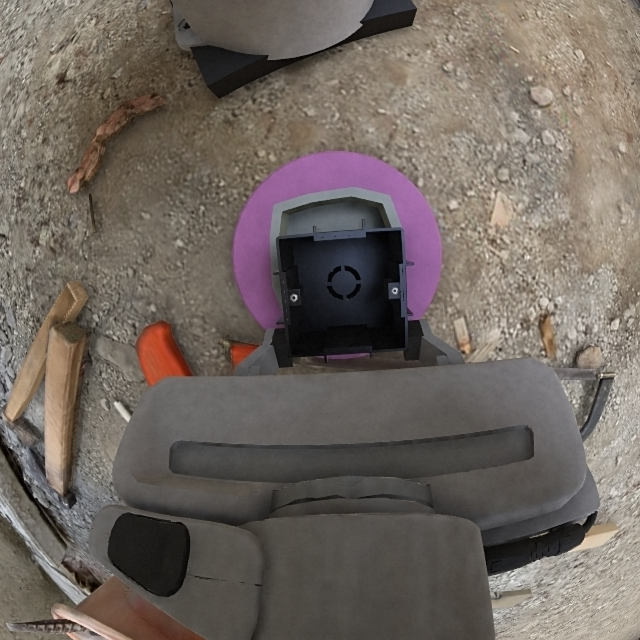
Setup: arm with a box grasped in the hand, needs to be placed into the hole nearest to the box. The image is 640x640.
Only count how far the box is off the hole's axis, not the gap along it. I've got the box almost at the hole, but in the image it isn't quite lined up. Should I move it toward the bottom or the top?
top
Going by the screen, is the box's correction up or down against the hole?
The correction is up on the screen.
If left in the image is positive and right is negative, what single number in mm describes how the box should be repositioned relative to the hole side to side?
+5.1 mm
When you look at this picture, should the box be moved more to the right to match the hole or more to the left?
left
